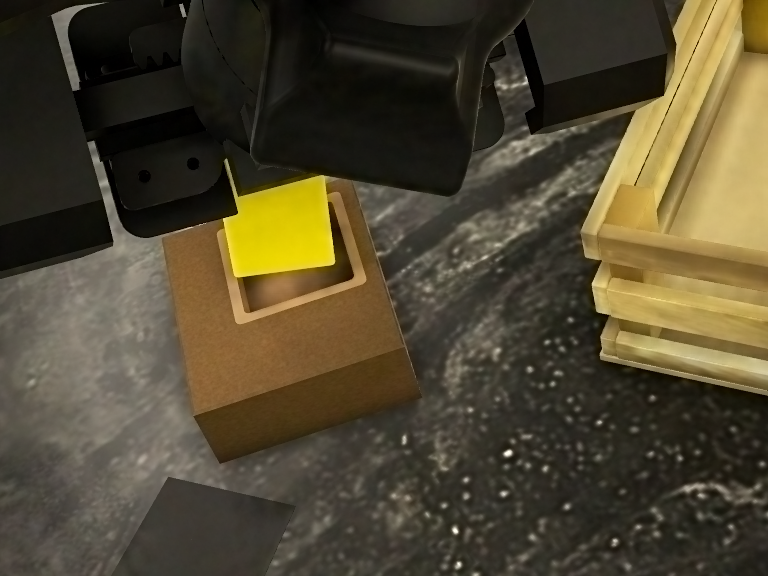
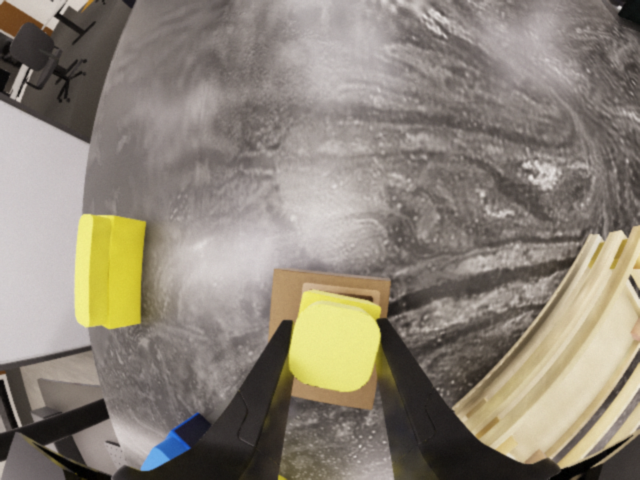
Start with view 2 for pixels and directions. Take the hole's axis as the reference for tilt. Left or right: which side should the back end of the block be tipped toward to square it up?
Left

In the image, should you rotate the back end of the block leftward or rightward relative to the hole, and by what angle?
Leftward, 10°

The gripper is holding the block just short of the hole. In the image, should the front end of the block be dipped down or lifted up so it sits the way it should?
up

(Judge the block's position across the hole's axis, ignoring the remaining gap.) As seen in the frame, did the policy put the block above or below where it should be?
Above

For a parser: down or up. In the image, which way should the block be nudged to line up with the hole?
down

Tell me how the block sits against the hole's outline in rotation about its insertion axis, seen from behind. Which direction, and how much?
Clockwise, 6 degrees

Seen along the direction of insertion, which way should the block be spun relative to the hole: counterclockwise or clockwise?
It should be spun counterclockwise.

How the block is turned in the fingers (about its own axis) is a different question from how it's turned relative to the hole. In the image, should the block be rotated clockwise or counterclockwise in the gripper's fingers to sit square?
counterclockwise

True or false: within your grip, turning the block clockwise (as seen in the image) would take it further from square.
True

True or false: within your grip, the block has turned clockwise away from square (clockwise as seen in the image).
True
